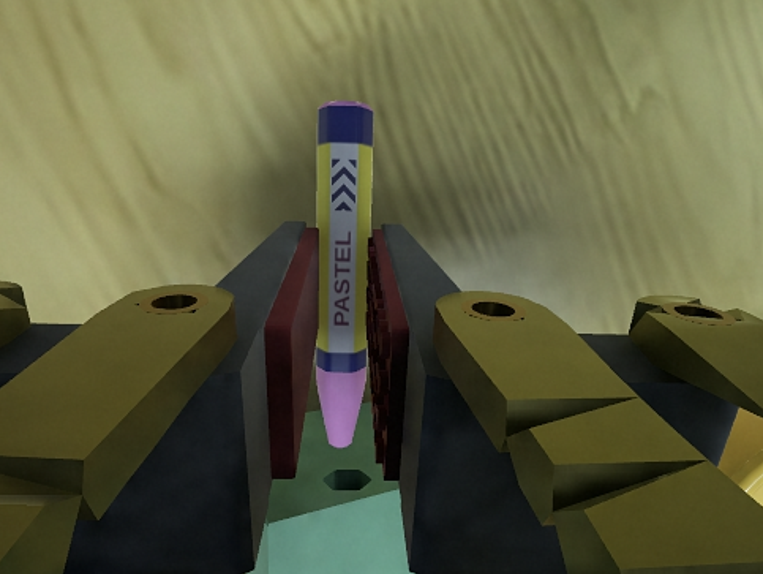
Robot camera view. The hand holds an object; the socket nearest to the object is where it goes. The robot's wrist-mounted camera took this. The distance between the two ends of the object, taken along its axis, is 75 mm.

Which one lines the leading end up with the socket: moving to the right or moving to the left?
Right
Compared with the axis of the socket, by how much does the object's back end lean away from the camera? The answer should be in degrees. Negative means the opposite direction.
-3
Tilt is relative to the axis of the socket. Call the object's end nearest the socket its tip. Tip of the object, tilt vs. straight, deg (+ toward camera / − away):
-3°
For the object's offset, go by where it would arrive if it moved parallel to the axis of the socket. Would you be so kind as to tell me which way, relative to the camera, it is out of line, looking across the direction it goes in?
Toward the camera
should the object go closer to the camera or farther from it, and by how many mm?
farther from the camera, 7.0 mm
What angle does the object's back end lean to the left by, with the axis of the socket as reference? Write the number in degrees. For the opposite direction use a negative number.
-1
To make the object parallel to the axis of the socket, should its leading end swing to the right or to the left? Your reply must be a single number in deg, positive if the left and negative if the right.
-1
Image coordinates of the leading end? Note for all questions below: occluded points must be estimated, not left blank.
x=340, y=444
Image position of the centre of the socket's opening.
x=347, y=479
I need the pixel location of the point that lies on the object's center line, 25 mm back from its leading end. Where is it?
x=341, y=342
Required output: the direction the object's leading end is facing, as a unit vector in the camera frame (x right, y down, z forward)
[-0.03, 0.98, 0.21]
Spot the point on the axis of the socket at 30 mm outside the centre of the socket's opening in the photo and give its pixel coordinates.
x=347, y=364
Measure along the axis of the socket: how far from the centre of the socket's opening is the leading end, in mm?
12.4 mm
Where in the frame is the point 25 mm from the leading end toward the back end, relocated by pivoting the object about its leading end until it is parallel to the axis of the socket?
x=340, y=340
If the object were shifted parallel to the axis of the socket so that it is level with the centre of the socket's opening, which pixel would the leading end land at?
x=339, y=493
